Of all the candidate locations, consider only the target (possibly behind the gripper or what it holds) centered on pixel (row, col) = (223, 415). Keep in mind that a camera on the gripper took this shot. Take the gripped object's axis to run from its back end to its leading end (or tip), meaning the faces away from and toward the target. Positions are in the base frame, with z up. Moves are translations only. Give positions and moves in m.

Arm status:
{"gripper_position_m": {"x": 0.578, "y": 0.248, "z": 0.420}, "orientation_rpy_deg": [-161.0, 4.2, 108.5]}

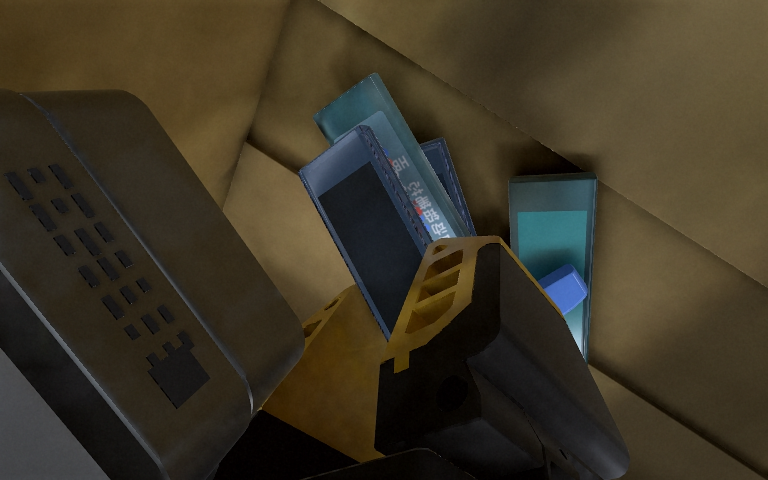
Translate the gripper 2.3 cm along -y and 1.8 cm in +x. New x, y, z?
{"x": 0.596, "y": 0.225, "z": 0.420}
